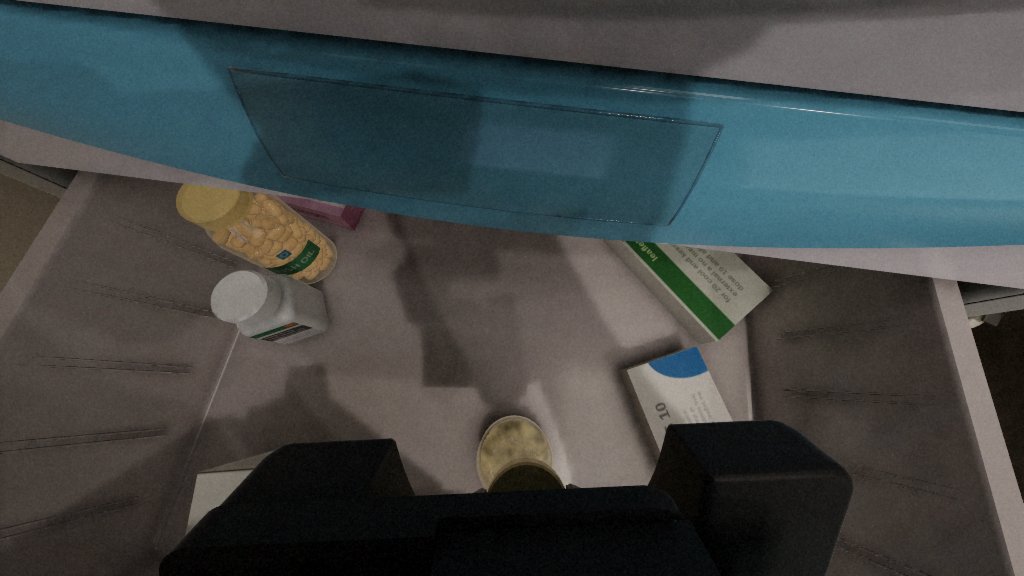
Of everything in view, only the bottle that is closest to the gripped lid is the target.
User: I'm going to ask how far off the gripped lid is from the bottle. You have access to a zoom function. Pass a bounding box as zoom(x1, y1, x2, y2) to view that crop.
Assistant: zoom(430, 396, 610, 576)
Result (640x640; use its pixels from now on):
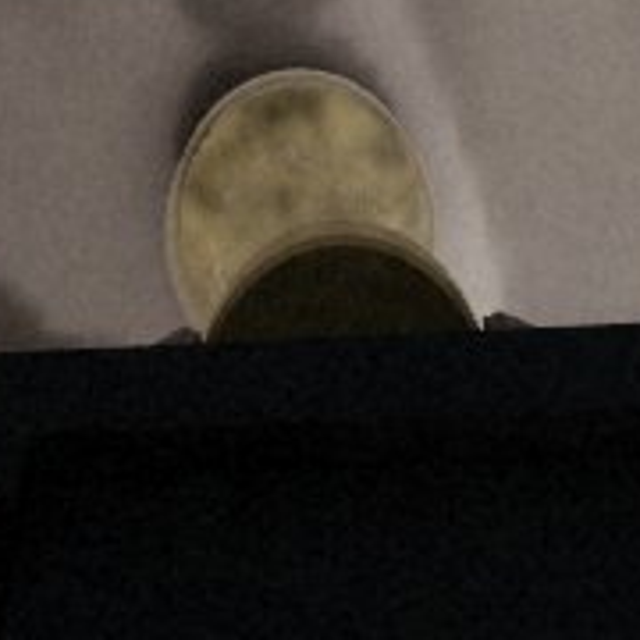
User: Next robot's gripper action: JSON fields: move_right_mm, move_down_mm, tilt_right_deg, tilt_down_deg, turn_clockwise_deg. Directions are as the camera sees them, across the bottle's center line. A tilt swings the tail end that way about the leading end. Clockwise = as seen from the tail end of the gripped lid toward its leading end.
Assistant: {"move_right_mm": -4.1, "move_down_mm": -6.5, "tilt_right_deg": 1, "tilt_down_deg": 1, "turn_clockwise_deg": 0}
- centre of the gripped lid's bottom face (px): x=343, y=379
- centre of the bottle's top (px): x=305, y=263
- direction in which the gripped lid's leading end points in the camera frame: [0.01, 0.30, 0.95]
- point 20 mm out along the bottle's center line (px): x=309, y=302
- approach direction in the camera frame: [-0.01, 0.29, 0.96]
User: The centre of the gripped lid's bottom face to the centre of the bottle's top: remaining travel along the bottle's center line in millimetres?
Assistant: Can't tell exactly when looking along the axis: roughly 20 to 41 mm. A side view would help.
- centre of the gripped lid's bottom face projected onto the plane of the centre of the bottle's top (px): x=332, y=311
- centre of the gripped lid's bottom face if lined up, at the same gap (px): x=311, y=322
